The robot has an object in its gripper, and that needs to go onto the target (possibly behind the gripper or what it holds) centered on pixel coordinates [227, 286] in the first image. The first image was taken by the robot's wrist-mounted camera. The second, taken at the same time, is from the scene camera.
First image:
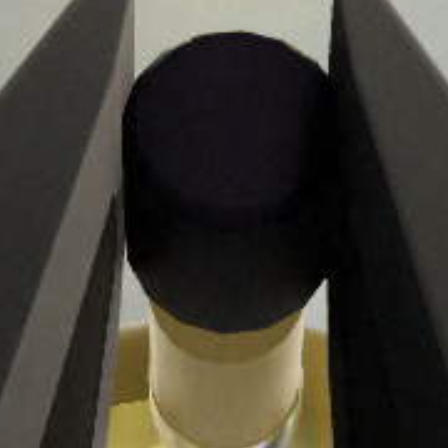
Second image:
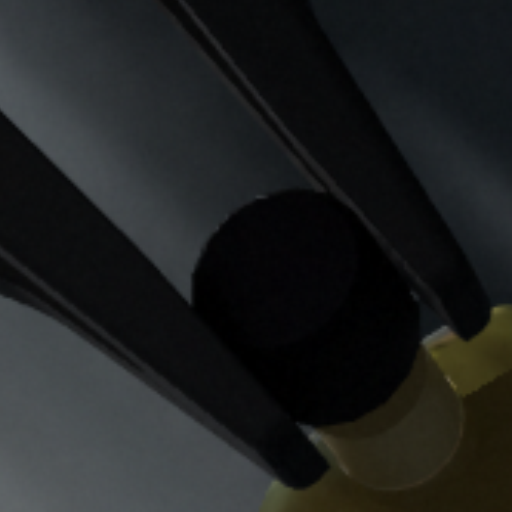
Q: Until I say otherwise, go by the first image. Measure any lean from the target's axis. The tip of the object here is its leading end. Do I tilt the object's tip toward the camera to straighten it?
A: Yes.
